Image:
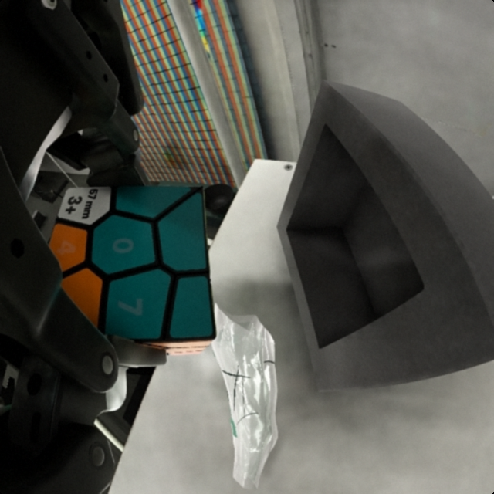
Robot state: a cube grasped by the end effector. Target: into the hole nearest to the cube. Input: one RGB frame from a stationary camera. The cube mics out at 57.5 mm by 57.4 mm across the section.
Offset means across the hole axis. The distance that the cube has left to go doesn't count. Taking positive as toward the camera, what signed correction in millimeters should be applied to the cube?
+28 mm
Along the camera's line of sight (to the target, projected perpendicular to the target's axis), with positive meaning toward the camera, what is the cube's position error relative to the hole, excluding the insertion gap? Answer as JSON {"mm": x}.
{"mm": -28}
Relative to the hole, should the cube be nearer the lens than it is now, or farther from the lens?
Nearer
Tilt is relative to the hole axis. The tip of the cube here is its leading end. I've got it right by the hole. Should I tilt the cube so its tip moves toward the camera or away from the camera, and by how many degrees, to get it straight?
Tip toward the camera, 7°
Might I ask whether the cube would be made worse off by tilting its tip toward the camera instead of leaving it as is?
No
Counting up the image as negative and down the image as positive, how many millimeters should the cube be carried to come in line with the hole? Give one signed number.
-9 mm
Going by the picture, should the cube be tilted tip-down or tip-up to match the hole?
tip-up
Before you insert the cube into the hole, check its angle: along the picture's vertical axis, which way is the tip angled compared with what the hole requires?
Down
